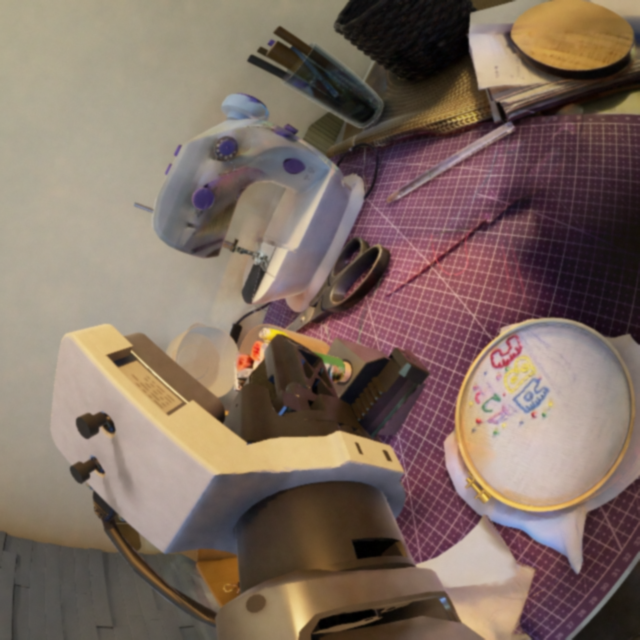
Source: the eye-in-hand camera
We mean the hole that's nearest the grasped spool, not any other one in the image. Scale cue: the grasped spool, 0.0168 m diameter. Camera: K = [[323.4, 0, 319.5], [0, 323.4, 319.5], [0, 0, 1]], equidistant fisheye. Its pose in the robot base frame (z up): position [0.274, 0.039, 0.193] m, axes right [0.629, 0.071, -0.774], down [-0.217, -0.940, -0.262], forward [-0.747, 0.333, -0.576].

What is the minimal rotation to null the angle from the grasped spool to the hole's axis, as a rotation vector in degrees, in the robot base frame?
[0, 0, 0]
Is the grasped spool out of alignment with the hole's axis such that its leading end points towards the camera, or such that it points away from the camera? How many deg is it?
0 degrees
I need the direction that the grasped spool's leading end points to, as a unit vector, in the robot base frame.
[0.01, 0.01, -1.00]
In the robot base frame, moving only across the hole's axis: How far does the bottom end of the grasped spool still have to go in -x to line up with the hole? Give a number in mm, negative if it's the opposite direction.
1.8
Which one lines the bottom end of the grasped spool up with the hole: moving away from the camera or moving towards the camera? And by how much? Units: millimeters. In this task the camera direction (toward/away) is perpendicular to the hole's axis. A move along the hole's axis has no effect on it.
Away, 1.8 mm
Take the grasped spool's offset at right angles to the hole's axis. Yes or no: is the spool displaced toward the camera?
Yes
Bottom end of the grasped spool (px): (344, 372)
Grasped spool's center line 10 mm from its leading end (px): (333, 369)
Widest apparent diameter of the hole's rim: 27 px
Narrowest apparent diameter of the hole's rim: 18 px
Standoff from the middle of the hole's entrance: 0.4 mm
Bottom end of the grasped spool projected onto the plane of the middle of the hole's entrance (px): (344, 372)
